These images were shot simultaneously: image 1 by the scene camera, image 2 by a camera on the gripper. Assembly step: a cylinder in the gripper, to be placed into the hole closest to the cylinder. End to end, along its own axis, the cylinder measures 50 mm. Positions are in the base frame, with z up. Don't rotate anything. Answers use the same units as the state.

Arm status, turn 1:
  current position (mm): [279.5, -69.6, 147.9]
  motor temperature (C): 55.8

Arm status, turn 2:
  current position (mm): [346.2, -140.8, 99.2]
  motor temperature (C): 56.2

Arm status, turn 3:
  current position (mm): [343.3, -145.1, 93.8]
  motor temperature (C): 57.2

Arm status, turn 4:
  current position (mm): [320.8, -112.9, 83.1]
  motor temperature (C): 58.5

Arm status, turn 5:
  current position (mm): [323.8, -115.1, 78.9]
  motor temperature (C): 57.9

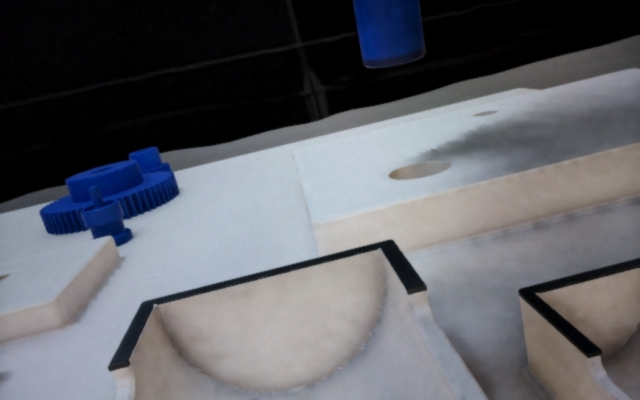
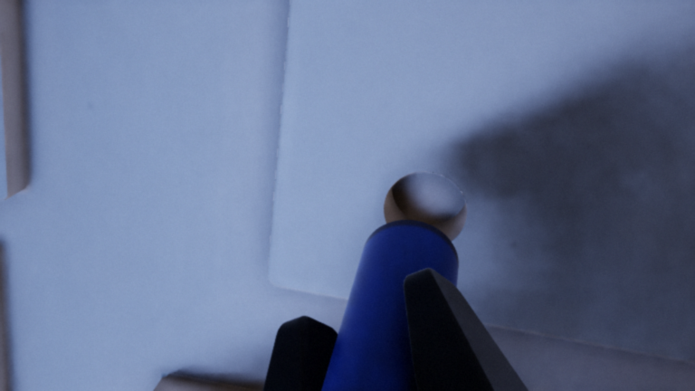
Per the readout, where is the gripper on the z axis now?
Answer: 78.9 mm

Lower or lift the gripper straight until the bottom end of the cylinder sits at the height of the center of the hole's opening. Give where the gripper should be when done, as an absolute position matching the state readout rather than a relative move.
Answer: [323.8, -115.1, 49.3]

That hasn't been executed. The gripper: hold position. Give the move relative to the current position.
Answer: [0.0, 0.0, 0.0]
